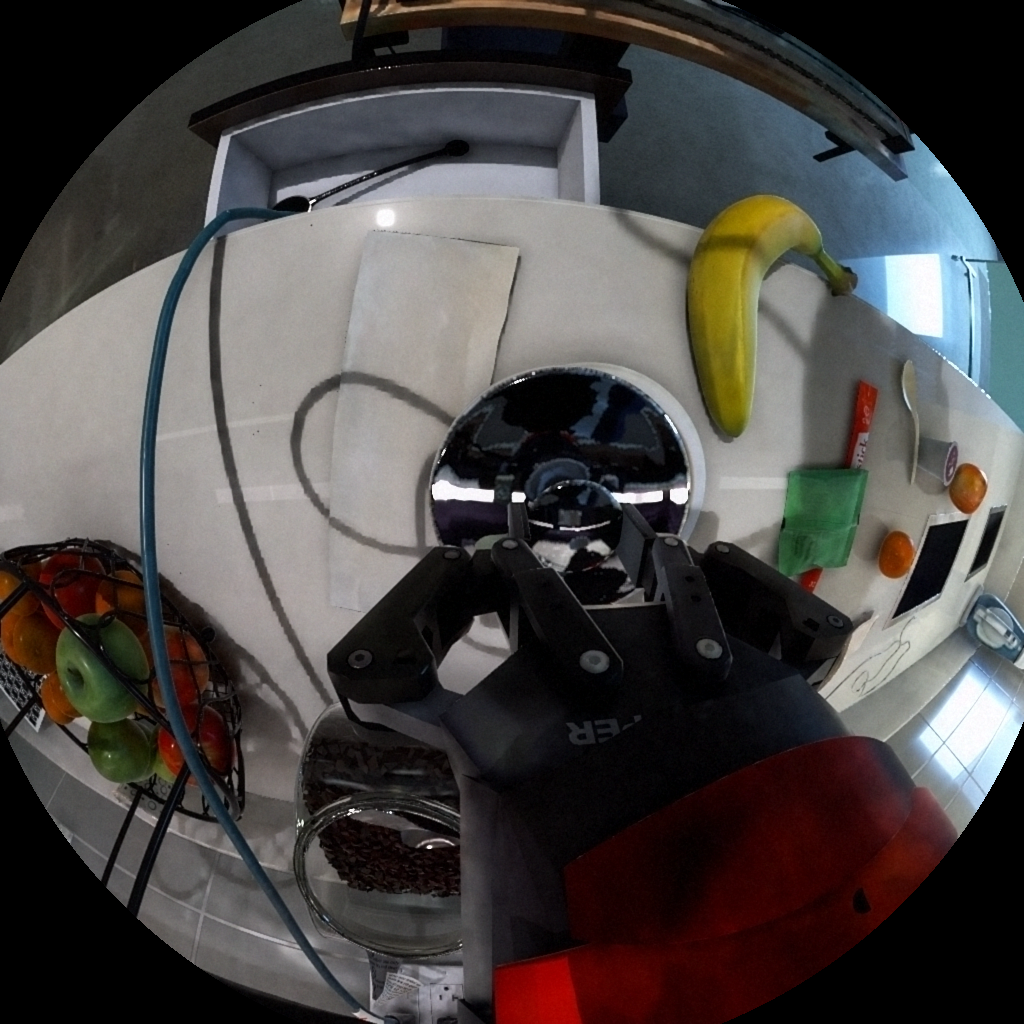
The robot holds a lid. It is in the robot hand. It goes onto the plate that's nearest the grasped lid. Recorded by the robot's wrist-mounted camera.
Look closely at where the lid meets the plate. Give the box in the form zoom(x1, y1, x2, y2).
zoom(300, 220, 840, 760)
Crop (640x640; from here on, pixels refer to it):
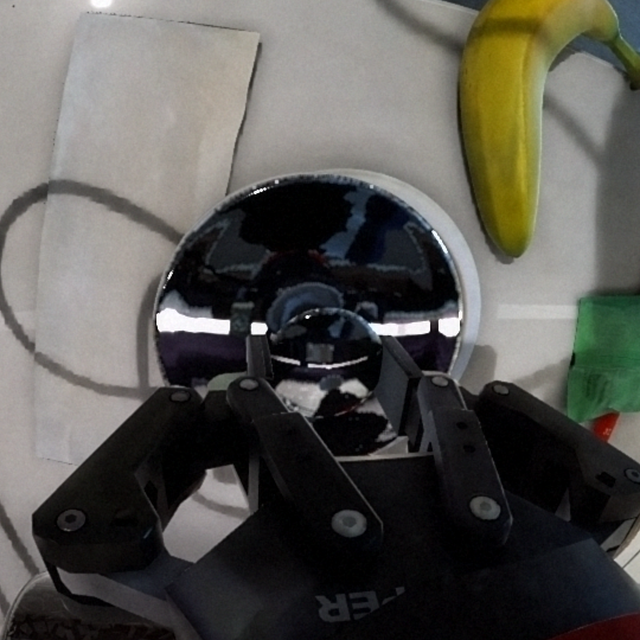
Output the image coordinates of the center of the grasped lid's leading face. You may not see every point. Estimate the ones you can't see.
(309, 324)
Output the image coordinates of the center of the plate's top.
(345, 336)
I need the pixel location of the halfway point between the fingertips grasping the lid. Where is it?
(319, 357)
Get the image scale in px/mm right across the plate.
2.0
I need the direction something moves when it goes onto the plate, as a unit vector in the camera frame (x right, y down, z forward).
[-0.11, -0.38, 0.92]
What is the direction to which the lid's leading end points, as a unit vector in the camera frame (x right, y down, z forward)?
[-0.02, -0.39, 0.92]
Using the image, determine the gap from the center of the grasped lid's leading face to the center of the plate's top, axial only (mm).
6.1 mm
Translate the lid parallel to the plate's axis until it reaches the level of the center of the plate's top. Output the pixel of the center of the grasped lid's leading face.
(305, 320)
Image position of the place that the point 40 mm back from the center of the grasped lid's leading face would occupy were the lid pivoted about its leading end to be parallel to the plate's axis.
(334, 362)
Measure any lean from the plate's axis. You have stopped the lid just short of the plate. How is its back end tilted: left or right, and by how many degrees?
Left, 5°
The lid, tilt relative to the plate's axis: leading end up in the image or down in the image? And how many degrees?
Up, 1°
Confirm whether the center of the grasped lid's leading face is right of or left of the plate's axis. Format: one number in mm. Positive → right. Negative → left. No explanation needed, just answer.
-19.2
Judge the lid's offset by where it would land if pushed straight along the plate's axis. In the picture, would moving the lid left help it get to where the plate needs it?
No
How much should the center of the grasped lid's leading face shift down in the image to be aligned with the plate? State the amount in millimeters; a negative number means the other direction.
+8.4
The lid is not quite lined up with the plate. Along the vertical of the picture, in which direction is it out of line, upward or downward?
Upward
